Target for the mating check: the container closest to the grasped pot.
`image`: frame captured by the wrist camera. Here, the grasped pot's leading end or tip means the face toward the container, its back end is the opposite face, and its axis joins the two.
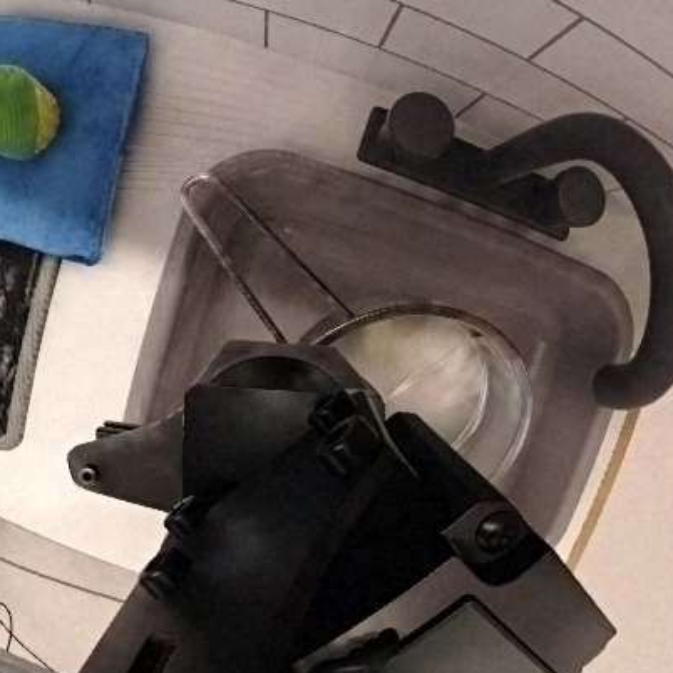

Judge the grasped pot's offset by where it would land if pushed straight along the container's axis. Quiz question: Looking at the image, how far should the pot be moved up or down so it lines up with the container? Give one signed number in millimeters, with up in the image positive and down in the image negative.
-9 mm
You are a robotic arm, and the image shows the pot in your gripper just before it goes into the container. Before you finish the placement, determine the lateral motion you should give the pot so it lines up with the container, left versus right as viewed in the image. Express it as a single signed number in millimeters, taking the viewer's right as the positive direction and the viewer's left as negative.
+18 mm
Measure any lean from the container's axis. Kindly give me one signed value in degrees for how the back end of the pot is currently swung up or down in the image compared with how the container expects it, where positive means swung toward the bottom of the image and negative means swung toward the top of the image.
+16°
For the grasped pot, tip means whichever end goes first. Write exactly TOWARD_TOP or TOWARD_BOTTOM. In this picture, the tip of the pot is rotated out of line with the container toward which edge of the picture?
TOWARD_TOP
